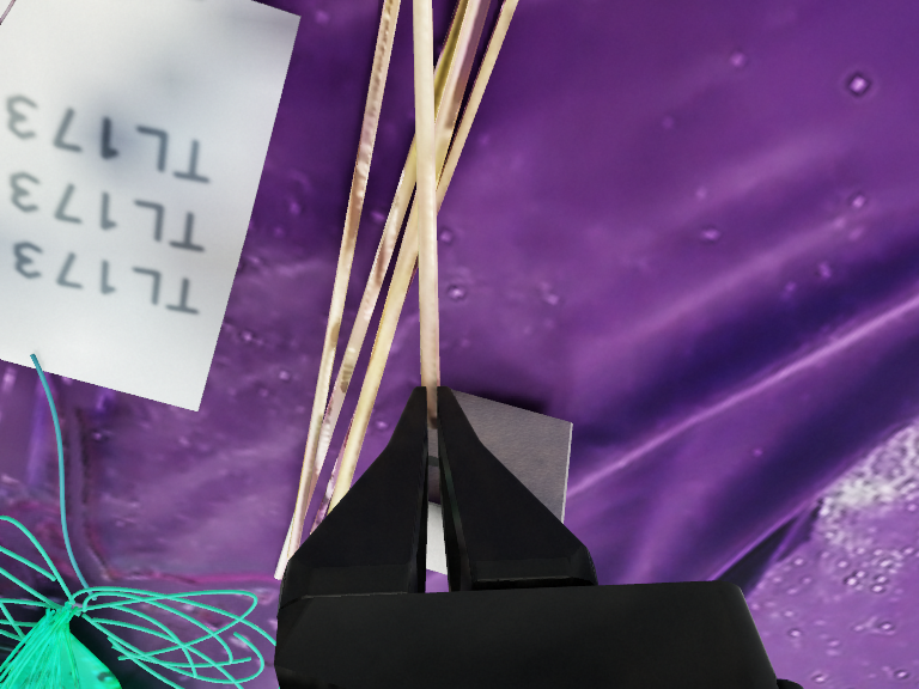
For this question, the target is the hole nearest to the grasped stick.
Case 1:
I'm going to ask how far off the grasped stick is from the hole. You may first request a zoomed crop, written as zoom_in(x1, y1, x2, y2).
zoom_in(380, 310, 570, 500)
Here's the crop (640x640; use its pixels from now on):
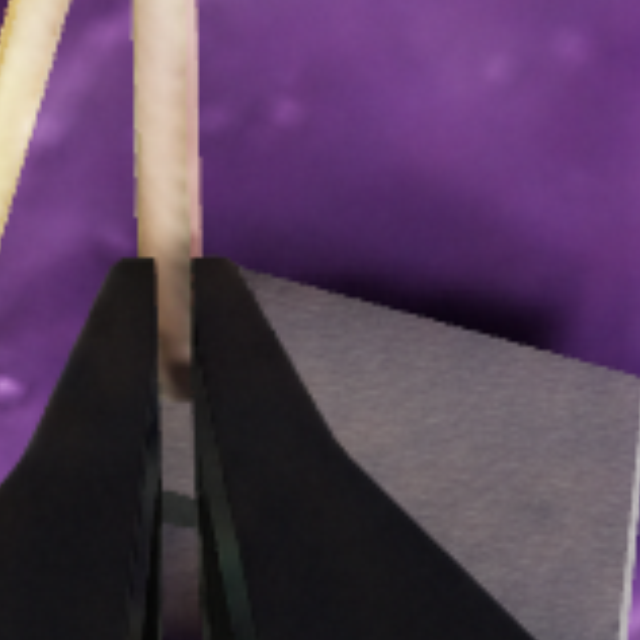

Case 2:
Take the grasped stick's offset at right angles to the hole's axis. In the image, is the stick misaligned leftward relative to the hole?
Yes

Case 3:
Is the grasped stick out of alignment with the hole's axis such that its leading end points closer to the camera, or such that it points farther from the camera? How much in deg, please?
6.7° farther

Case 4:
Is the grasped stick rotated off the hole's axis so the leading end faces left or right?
right

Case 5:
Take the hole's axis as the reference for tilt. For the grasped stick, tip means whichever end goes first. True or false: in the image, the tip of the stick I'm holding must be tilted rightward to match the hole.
False
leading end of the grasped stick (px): (172, 389)
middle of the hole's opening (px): (174, 508)
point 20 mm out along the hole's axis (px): (218, 309)
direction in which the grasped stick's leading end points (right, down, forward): [-0.01, 0.82, 0.57]
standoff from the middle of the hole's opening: 11.6 mm
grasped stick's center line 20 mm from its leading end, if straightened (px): (217, 178)
